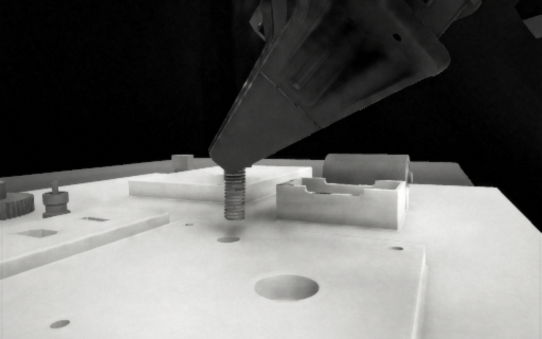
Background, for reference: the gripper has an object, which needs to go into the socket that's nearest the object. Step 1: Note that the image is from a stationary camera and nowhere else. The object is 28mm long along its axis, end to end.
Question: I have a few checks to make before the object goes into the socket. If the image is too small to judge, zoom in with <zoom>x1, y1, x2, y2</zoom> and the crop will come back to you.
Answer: <zoom>170, 140, 280, 250</zoom>
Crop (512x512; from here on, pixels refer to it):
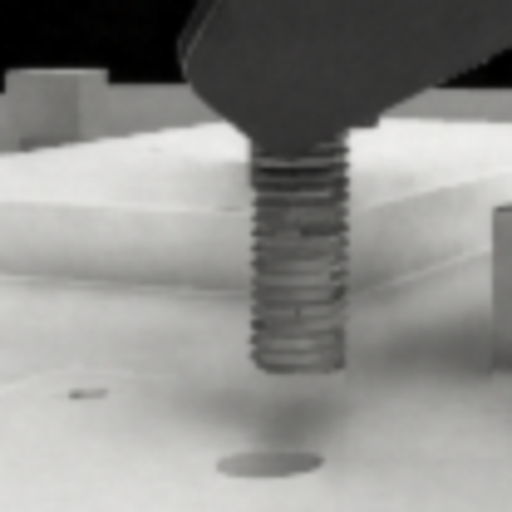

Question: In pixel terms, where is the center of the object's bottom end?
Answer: (297, 363)

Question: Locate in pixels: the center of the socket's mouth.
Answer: (269, 461)

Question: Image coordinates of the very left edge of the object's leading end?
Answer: (248, 363)

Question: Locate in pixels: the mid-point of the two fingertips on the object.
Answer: (233, 118)

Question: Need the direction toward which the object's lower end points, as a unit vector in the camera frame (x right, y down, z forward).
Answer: [-0.03, 0.99, 0.12]

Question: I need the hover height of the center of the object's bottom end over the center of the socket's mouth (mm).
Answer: 8

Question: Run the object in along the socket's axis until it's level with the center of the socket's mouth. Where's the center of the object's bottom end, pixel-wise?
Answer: (300, 457)

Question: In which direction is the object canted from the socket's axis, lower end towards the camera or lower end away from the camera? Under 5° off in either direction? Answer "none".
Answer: none

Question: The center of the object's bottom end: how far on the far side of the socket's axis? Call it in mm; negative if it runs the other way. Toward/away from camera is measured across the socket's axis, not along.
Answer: 1

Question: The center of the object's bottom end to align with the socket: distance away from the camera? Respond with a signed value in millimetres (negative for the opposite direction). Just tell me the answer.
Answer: -1
